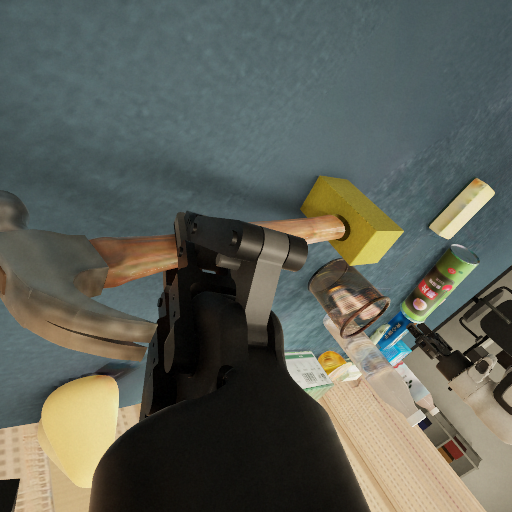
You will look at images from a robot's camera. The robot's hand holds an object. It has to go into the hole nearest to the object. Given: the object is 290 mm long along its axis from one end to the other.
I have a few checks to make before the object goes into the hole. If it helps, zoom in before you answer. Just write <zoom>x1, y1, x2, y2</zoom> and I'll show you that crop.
<zoom>220, 150, 370, 300</zoom>
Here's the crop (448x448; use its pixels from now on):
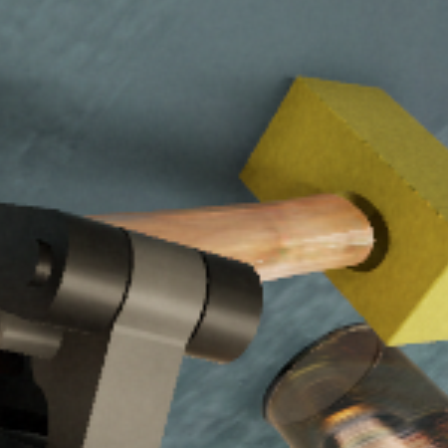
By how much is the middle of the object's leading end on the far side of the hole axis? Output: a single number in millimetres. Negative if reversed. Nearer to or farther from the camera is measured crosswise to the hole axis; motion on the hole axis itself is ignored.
+0.9
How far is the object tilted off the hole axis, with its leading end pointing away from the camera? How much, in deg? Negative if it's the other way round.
+14
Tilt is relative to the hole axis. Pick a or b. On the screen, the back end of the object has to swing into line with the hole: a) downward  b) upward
b
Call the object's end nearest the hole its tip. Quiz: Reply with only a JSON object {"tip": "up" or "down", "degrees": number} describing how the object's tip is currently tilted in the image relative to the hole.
{"tip": "up", "degrees": 4}
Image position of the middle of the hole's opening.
(353, 231)
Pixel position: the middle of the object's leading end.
(339, 228)
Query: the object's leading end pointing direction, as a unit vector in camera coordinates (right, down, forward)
[0.62, -0.14, 0.77]
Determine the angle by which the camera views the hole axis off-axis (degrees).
38
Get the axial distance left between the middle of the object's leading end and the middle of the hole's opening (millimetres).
7.1
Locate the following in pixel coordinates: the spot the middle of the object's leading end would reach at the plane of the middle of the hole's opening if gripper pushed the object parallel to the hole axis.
(351, 228)
